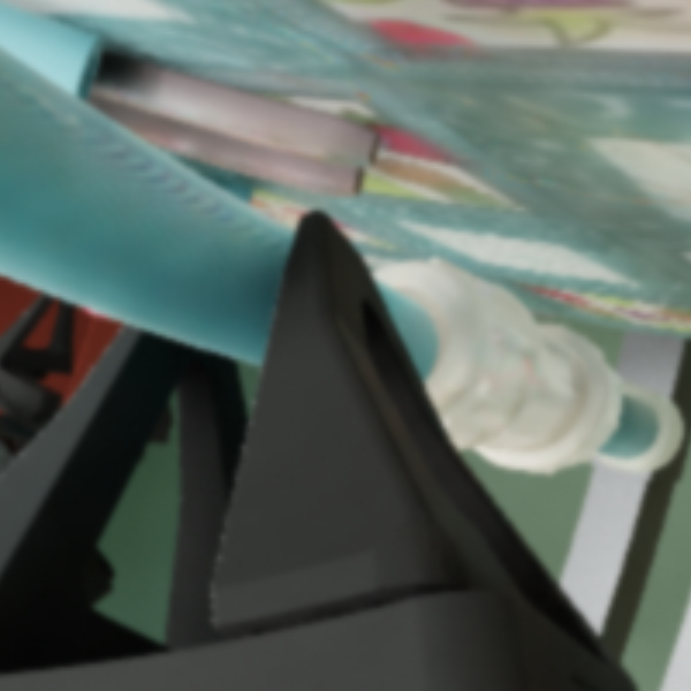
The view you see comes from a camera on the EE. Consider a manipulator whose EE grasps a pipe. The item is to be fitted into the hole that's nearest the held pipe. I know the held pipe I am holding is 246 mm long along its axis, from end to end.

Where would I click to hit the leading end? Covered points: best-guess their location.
[389, 348]

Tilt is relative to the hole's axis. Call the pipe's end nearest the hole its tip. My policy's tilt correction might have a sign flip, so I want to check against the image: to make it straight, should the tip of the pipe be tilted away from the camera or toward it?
The tip should be tilted toward the camera.

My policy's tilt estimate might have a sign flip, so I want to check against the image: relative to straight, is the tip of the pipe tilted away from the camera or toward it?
The tip is tilted away from the camera.

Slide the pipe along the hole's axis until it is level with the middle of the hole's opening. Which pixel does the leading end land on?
[409, 357]

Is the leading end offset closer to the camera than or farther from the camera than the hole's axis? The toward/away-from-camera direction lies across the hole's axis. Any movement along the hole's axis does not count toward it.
closer

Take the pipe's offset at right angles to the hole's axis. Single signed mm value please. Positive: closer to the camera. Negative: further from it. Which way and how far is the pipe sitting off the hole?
4.2

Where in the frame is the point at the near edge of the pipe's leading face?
[436, 368]

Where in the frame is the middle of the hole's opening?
[397, 339]
